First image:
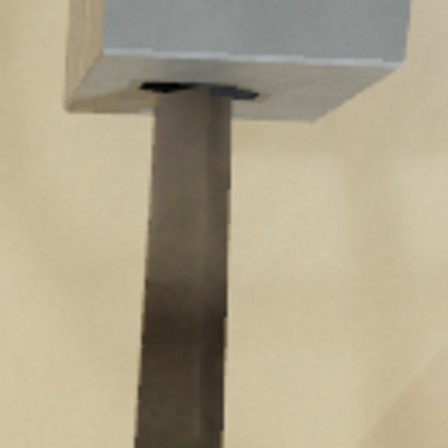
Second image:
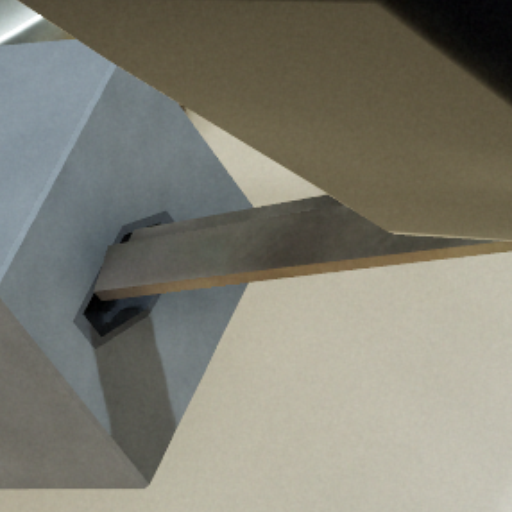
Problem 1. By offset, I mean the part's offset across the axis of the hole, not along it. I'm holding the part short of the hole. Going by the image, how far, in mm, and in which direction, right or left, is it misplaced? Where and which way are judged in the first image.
0.6 mm, left

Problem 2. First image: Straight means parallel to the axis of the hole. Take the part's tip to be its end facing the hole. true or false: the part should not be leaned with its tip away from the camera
true

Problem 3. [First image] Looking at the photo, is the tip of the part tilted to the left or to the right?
To the left.

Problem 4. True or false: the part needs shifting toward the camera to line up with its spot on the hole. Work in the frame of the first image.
False

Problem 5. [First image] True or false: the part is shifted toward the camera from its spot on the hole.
True

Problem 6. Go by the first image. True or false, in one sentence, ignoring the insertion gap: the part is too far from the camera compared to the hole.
False, it is not too far from the camera.
